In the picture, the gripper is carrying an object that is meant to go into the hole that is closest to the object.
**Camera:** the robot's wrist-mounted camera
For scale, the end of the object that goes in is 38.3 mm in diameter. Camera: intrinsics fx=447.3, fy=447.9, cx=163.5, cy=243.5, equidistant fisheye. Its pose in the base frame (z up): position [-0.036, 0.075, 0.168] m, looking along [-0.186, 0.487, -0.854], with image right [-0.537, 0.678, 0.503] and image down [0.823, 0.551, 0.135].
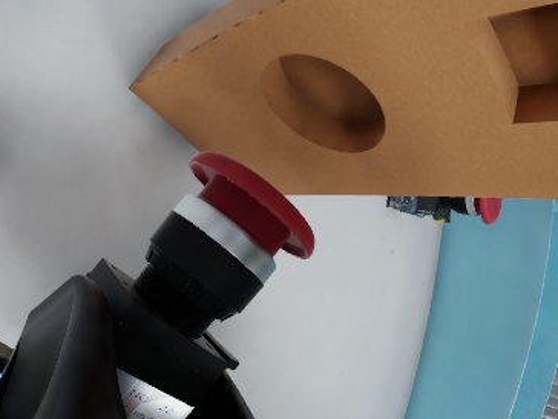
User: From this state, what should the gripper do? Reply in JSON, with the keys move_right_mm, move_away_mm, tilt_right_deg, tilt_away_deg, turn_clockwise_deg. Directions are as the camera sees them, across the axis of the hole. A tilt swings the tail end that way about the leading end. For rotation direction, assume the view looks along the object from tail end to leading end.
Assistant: {"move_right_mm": 2.2, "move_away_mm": 2.9, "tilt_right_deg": 8, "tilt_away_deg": -10, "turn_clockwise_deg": 0}
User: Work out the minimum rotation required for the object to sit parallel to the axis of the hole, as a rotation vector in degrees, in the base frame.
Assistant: [0, -13, 0]
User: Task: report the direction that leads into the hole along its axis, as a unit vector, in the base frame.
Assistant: [-1.00, 0.00, 0.00]
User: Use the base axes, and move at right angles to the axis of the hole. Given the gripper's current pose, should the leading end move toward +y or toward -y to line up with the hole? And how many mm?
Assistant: +y, 3.5 mm
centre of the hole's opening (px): (321, 107)
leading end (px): (262, 193)
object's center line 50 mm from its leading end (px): (134, 348)
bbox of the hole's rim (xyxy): [260, 54, 385, 152]
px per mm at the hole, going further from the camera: 2.0
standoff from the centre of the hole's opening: 34.2 mm
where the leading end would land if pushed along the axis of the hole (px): (317, 98)
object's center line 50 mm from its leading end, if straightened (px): (153, 368)
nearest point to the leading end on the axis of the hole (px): (267, 201)
